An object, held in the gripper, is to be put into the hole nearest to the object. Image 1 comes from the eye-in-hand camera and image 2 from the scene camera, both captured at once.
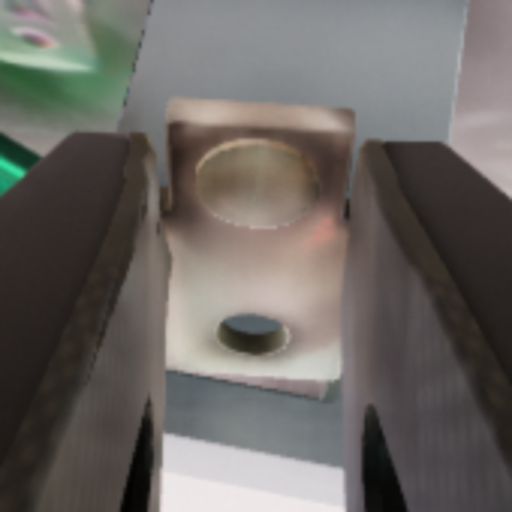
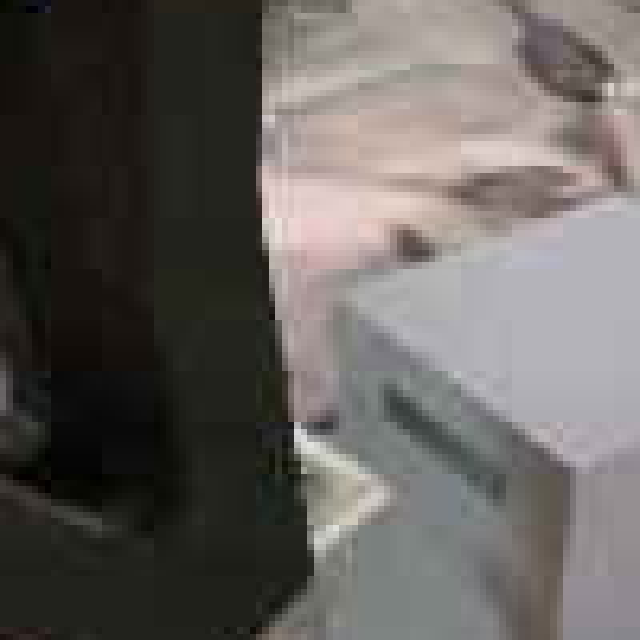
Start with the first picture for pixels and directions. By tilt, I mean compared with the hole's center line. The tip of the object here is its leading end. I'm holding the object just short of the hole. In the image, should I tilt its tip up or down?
Up
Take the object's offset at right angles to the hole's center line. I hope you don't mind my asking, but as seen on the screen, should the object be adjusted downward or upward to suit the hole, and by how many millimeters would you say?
Upward, 2.0 mm
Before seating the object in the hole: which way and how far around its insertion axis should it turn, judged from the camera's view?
clockwise 7°
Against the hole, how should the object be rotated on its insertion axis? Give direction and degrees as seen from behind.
Clockwise 7°
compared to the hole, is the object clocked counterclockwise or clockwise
counterclockwise
